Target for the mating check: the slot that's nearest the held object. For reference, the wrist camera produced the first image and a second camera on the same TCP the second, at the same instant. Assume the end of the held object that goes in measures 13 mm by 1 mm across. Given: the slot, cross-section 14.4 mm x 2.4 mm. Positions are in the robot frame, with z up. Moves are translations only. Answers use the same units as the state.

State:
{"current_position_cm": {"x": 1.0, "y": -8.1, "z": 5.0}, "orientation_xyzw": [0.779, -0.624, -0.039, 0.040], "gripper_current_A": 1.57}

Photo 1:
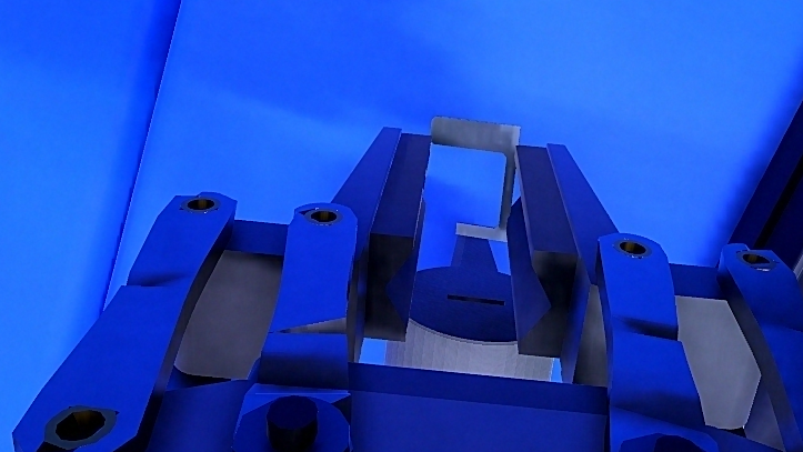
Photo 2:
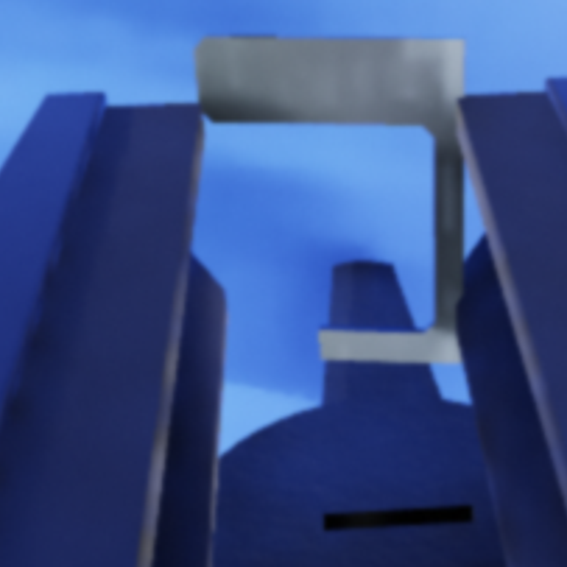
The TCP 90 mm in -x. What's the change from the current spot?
{"x": -9.0, "y": 0.0, "z": 0.0}
